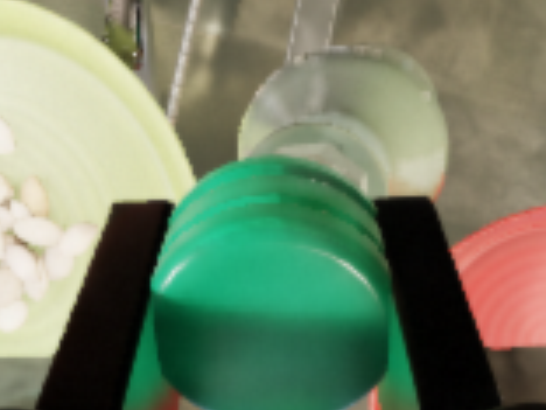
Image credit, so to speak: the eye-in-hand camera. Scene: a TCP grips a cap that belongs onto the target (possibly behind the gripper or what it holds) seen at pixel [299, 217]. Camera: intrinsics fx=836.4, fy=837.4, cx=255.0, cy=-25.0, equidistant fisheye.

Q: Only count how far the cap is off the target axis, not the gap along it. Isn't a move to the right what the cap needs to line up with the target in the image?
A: No

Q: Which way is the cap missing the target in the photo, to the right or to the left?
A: It's missing it to the right.

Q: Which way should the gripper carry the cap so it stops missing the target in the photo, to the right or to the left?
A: It should carry it to the left.

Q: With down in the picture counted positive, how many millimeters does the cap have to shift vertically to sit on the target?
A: 3 mm

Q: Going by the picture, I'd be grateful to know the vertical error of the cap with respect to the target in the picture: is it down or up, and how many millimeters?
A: Up, 3 mm

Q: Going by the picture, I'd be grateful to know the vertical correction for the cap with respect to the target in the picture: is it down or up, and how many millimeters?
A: Down, 3 mm

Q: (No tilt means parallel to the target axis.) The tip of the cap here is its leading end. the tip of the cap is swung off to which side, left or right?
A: left

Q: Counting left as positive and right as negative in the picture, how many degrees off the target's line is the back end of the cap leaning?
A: -9°

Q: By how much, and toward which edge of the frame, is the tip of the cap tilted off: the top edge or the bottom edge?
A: 14° toward the top edge

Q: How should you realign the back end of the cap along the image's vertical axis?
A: Tilt it up

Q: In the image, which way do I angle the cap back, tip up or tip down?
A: Tip down
